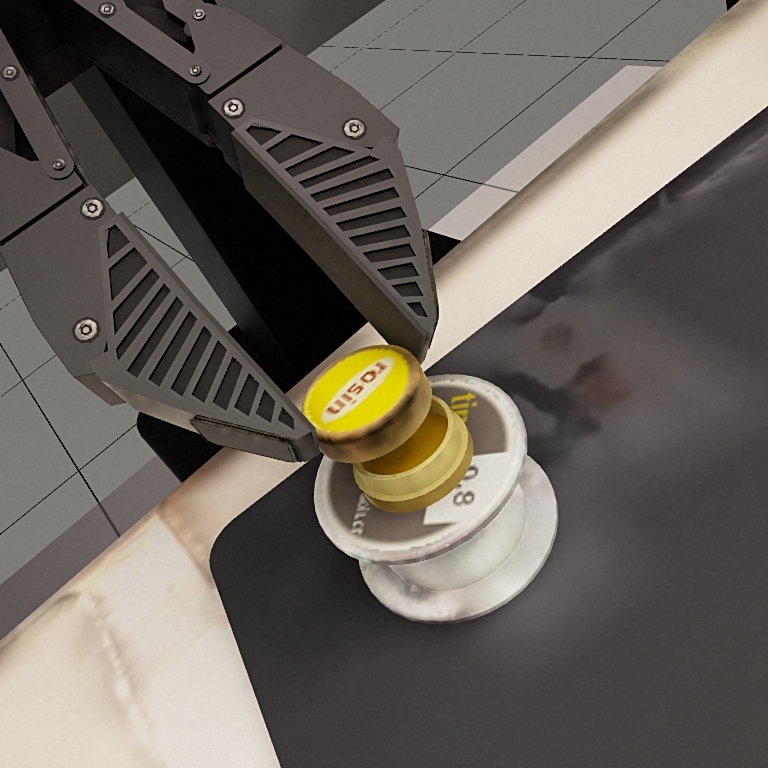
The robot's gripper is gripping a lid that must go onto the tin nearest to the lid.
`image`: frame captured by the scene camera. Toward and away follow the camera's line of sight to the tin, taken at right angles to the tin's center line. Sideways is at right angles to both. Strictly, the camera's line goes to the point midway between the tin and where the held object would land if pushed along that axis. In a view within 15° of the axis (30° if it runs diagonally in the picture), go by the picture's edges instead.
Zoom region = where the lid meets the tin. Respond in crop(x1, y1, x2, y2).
crop(260, 310, 480, 530)
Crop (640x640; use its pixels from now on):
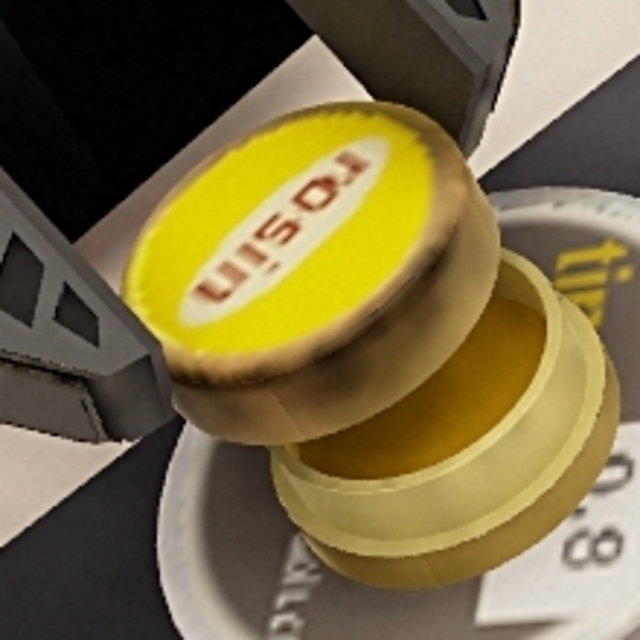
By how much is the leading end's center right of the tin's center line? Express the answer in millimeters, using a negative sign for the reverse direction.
-3
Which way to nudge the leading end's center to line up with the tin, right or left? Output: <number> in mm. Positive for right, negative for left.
3
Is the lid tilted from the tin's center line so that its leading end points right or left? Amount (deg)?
Right, 1 degree
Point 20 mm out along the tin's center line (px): [308, 191]
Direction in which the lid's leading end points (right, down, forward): [0.40, 0.67, 0.62]
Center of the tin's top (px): [406, 360]
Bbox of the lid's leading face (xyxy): [159, 159, 499, 445]
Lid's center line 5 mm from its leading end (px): [299, 254]
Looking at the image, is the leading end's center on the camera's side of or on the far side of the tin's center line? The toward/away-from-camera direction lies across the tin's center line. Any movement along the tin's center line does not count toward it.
Far side
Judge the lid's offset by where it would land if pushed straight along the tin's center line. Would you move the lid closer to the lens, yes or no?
Yes
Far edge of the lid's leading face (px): [269, 198]
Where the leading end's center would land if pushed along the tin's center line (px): [367, 364]
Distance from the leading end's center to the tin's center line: 3 mm
